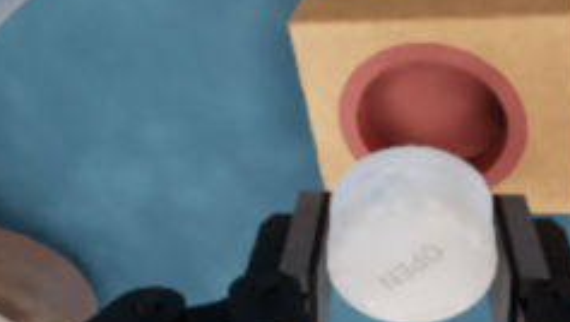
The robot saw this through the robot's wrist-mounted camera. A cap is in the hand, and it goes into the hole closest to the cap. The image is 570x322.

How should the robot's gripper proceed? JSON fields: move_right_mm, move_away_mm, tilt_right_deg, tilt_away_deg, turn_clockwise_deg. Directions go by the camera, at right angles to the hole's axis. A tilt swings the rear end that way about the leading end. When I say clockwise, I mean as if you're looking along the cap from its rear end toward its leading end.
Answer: {"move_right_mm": -1.0, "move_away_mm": -2.5, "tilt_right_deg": -11, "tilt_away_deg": 4, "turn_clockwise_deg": 0}
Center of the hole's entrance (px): (430, 125)
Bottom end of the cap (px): (410, 211)
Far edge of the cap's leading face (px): (394, 270)
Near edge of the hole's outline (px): (448, 63)
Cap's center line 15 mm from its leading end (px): (411, 261)
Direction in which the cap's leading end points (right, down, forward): [0.06, -0.60, 0.80]
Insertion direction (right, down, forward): [0.25, -0.61, 0.76]
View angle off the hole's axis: 36°
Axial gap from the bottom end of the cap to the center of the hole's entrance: 26.9 mm
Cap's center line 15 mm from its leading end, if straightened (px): (396, 261)
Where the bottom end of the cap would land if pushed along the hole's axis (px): (432, 135)
